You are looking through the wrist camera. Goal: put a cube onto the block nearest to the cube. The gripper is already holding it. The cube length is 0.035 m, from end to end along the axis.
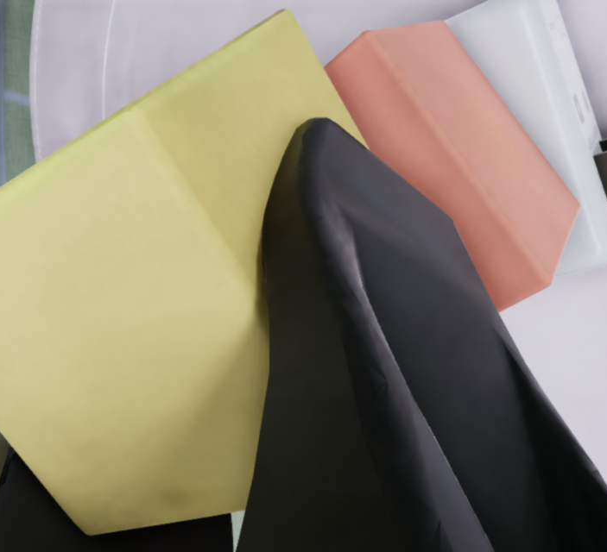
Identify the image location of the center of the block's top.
(339, 238)

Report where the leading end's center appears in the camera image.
(246, 203)

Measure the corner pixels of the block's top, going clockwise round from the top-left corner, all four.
(170, 201), (366, 26), (556, 285), (318, 408)

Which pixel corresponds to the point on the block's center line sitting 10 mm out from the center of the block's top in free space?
(307, 263)

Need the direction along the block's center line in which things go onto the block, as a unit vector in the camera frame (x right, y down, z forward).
[0.50, -0.33, 0.81]

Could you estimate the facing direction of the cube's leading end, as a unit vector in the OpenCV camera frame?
[0.38, -0.48, 0.79]

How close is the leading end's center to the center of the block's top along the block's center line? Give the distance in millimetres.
6.0 mm

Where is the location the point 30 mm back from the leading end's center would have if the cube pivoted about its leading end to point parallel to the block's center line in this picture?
(87, 287)

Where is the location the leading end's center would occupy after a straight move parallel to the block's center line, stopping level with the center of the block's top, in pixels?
(267, 191)

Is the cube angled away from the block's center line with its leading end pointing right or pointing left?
left

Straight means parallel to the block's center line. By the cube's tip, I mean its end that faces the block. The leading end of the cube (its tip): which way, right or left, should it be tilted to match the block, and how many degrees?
Right, 7°

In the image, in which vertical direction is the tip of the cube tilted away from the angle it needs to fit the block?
Up

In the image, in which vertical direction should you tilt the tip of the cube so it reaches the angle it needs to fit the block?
Down

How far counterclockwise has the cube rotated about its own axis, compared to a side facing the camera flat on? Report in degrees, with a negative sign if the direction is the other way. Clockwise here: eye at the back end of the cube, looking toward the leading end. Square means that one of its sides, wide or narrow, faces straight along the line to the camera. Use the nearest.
-20

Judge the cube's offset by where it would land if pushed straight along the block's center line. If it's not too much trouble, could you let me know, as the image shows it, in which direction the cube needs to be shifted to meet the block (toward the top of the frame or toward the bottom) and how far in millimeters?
Toward the bottom of the frame, 4.6 mm

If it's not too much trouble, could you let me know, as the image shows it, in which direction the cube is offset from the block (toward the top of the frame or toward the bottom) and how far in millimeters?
Toward the top of the frame, 4.6 mm

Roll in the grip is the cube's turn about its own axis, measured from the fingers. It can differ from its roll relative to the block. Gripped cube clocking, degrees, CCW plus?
-11°

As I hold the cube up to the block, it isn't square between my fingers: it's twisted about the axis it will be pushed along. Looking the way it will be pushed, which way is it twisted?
Clockwise

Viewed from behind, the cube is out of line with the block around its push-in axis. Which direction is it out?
Clockwise
